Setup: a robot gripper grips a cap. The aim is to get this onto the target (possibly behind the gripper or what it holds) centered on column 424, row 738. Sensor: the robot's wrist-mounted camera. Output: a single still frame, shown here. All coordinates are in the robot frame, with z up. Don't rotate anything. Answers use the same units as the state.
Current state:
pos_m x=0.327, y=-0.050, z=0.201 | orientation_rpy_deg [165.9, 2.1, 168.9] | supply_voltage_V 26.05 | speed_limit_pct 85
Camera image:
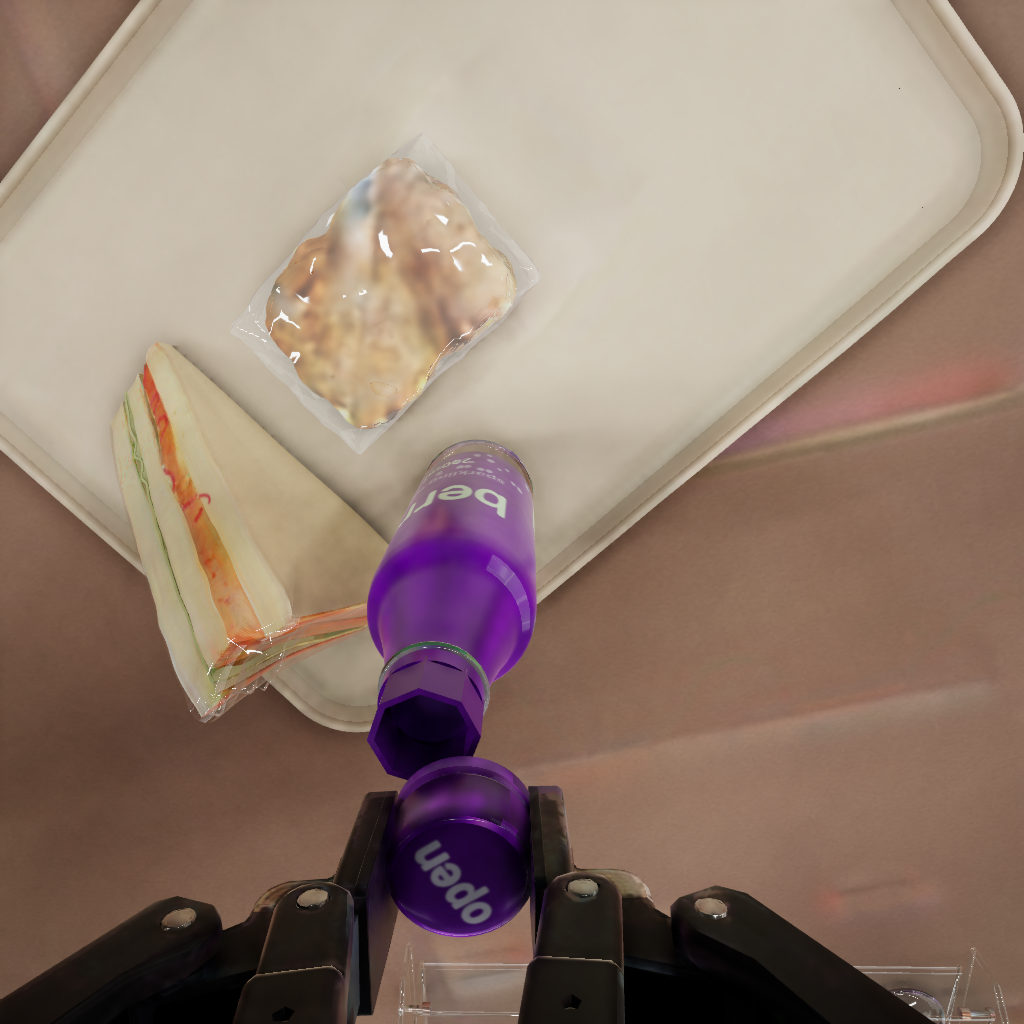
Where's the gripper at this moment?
x=0.327, y=-0.050, z=0.201
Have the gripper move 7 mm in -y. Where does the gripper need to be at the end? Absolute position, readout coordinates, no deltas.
x=0.327, y=-0.057, z=0.201
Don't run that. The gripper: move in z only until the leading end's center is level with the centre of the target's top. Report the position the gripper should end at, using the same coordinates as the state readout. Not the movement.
x=0.327, y=-0.050, z=0.193
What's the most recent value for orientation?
[165.9, 2.1, 168.9]
